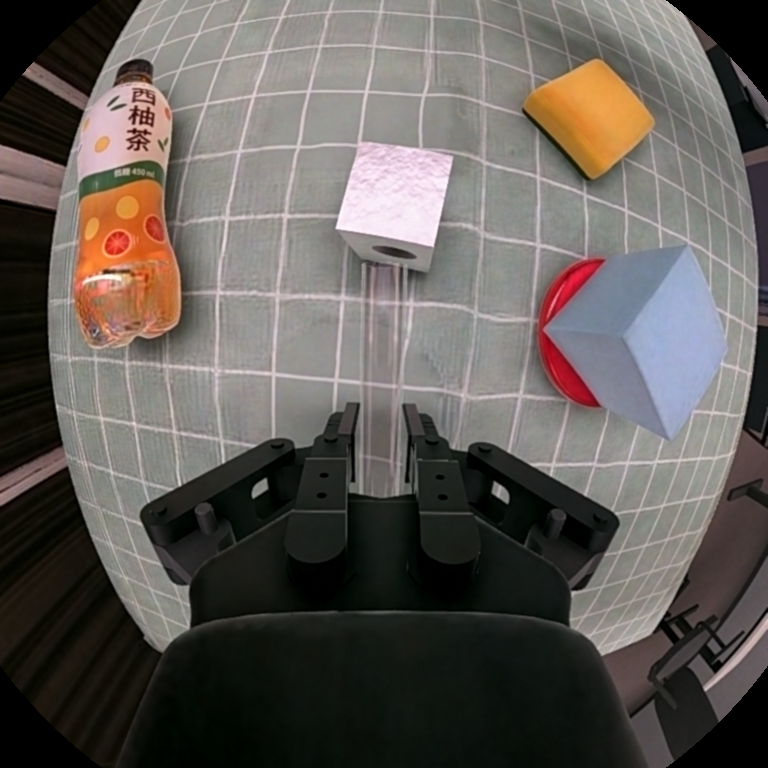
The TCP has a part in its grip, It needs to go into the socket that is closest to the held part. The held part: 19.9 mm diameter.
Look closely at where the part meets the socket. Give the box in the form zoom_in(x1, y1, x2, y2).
zoom_in(300, 210, 540, 450)
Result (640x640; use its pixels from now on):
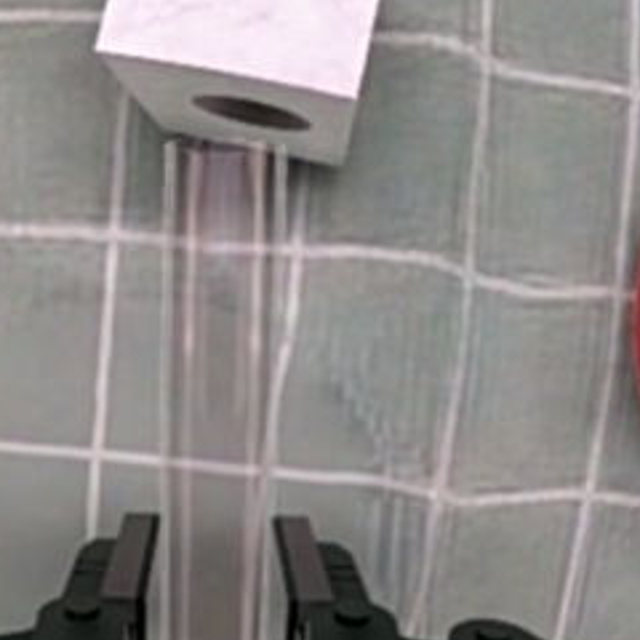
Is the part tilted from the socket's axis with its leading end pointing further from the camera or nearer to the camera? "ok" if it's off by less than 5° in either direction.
ok
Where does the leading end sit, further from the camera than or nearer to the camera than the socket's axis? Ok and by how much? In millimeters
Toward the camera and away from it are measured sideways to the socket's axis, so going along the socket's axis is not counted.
Unclear from this view: probably between 8 mm nearer and 2 mm further. A closer look or another angle would help.
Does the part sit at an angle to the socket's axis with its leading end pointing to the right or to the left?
left
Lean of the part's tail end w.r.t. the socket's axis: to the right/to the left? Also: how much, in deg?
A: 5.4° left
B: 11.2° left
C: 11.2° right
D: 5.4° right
C
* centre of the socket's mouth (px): [251, 113]
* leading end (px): [226, 145]
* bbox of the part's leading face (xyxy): [166, 136, 286, 153]
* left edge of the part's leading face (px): [166, 144]
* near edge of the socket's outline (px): [255, 101]
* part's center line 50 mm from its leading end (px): [218, 440]
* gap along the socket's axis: 7 mm
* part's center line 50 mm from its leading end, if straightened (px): [161, 434]
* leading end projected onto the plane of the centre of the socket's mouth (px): [235, 107]
